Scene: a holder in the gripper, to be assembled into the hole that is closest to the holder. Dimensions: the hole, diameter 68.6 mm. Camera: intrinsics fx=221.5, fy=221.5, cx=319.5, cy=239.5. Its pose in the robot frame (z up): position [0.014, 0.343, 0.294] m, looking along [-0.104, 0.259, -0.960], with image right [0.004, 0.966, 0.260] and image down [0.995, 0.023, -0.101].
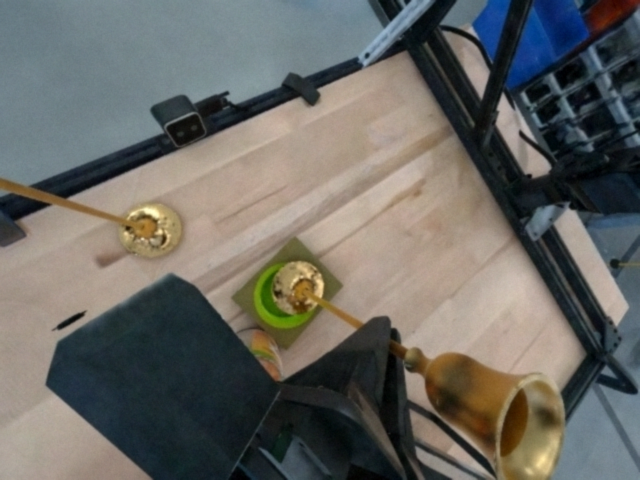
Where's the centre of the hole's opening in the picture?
(287, 294)

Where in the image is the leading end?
(298, 287)

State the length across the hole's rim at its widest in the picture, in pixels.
56 px

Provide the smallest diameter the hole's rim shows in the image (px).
52 px

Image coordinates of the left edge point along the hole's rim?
(260, 295)

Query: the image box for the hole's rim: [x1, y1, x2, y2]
[260, 267, 313, 322]

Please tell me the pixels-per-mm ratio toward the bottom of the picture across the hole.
0.8

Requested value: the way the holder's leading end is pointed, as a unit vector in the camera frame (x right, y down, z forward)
[-0.36, 0.03, 0.93]

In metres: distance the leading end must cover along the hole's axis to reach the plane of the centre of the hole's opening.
Can't tell exactly from nearly end-on: about 0.0000 to 0.0190 m. A look from the side would help.

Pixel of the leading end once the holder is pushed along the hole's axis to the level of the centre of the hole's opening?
(297, 287)

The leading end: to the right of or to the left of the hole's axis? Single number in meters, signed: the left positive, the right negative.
-0.0125

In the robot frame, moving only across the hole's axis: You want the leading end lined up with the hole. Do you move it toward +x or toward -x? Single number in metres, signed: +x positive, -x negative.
0.0095

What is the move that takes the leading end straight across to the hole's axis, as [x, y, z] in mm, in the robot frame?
[9.5, -12.6, 0.0]

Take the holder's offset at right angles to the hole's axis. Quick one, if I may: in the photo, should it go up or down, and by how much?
Down, 9.6 mm

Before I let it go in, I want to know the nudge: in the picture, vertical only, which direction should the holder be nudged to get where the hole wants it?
Down

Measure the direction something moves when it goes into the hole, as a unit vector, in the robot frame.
[0.00, 0.00, -1.00]

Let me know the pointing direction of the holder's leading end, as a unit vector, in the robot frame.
[-0.07, -0.11, -0.99]

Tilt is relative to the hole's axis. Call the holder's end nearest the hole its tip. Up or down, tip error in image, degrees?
Up 4°

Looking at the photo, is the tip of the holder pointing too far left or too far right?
It's pointing too far left.

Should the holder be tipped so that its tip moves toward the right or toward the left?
Its tip should move toward the right.
